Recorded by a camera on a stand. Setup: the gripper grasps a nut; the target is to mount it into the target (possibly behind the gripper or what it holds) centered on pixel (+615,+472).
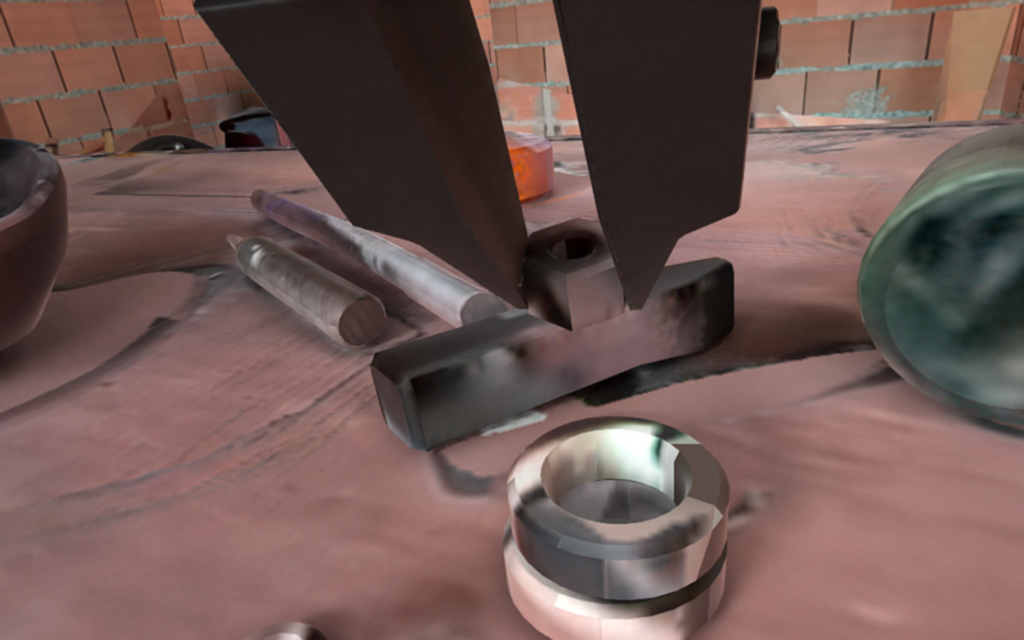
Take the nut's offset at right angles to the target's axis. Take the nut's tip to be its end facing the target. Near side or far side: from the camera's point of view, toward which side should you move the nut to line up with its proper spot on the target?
Far side
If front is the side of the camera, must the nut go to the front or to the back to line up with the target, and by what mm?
To the back, 3 mm.
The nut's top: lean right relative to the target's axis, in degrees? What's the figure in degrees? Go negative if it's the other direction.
-2
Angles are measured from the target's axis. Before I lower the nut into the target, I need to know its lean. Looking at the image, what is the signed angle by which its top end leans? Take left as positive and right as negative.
2°
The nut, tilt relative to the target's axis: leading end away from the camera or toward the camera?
away
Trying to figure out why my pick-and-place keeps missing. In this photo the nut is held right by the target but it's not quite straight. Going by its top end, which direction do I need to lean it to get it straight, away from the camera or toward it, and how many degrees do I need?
Away from the camera, 15°
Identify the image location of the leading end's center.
(579, 300)
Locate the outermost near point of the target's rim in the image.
(619, 523)
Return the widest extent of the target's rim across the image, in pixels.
149 px
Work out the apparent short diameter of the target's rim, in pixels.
92 px
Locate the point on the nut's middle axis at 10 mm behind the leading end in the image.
(572, 244)
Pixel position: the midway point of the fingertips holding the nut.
(581, 289)
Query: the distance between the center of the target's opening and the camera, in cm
11.7 cm
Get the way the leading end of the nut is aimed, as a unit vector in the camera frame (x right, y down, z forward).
[0.16, 0.76, 0.62]
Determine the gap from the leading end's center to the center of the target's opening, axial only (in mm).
34 mm
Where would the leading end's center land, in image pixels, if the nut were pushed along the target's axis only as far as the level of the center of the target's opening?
(589, 483)
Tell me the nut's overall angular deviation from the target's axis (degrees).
15 degrees
